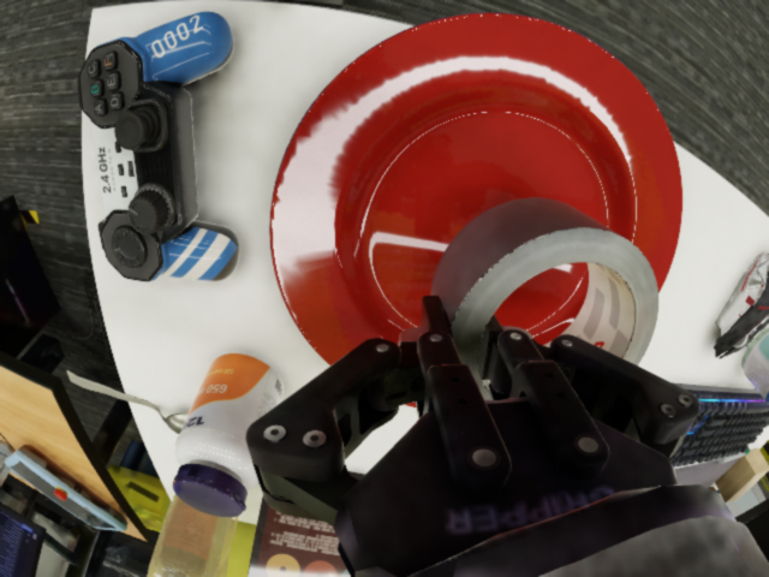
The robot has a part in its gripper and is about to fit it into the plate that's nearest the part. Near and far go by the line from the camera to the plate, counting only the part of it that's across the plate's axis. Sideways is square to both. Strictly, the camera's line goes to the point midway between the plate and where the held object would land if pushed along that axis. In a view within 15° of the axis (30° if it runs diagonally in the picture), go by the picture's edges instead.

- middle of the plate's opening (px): [503, 260]
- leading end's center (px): [527, 293]
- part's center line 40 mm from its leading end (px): [557, 335]
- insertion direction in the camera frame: [-0.02, -0.51, 0.86]
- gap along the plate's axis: 23.7 mm
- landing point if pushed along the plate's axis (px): [513, 272]

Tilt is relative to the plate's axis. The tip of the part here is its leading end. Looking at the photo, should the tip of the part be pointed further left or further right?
It should be pointed further right.

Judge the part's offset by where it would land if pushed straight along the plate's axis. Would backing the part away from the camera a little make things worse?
Yes

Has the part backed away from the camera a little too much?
Yes

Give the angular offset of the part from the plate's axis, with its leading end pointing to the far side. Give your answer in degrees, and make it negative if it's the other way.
4
